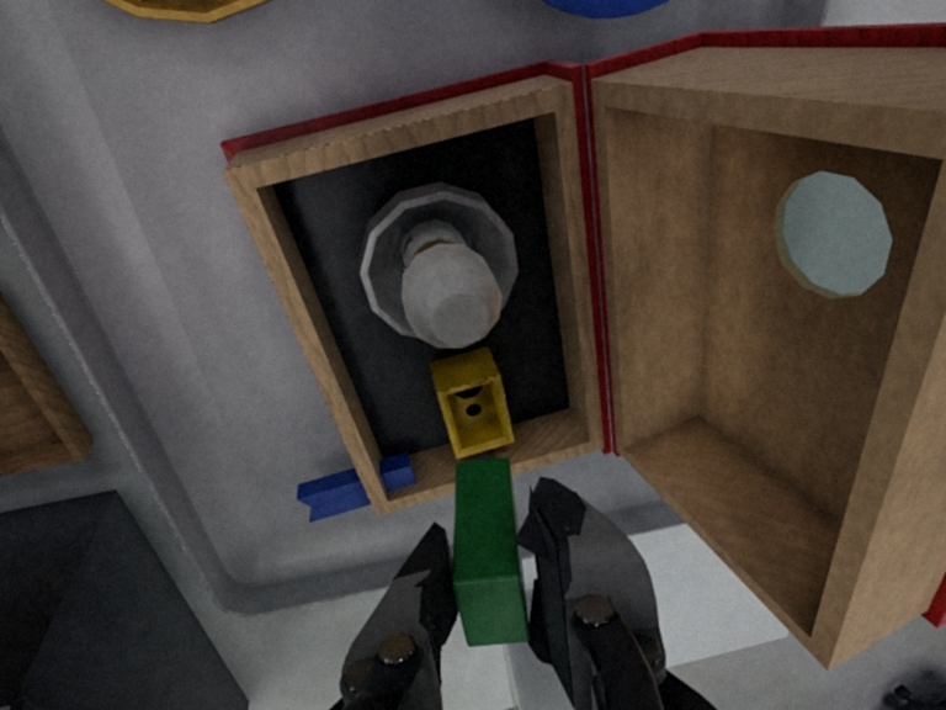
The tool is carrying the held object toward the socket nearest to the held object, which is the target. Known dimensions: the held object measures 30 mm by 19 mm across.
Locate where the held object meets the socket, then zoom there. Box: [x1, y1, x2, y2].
[270, 270, 670, 670]
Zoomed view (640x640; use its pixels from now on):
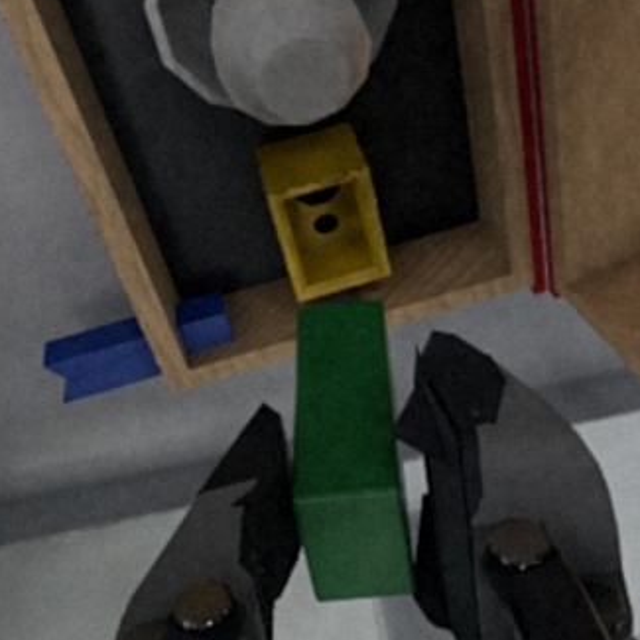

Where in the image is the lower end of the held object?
(346, 328)

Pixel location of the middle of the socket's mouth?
(332, 237)

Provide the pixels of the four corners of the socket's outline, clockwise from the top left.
(277, 201), (361, 177), (382, 271), (304, 294)

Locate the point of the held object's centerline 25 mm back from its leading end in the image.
(350, 410)

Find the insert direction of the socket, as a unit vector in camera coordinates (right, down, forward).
[-0.20, -0.51, 0.83]

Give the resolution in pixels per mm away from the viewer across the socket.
2.9

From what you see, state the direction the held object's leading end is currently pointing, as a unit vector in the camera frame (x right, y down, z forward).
[-0.01, -0.49, 0.87]

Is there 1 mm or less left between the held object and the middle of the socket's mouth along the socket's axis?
no

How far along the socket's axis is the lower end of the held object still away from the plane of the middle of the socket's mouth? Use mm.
34.4 mm

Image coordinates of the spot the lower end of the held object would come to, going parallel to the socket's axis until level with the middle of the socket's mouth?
(318, 237)

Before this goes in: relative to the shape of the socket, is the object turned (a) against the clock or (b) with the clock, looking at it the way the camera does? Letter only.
b

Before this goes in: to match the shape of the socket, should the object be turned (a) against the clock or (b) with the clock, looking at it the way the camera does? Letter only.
a

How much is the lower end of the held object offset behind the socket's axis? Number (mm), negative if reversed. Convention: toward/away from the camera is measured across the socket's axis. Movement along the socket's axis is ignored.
-1.6

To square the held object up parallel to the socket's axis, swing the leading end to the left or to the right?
left

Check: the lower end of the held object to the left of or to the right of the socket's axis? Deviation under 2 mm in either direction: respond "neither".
left

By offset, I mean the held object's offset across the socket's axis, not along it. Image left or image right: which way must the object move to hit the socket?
Image right

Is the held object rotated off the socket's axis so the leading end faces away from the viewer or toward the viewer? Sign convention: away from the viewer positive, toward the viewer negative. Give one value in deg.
+5

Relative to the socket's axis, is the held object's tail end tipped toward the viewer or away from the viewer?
toward
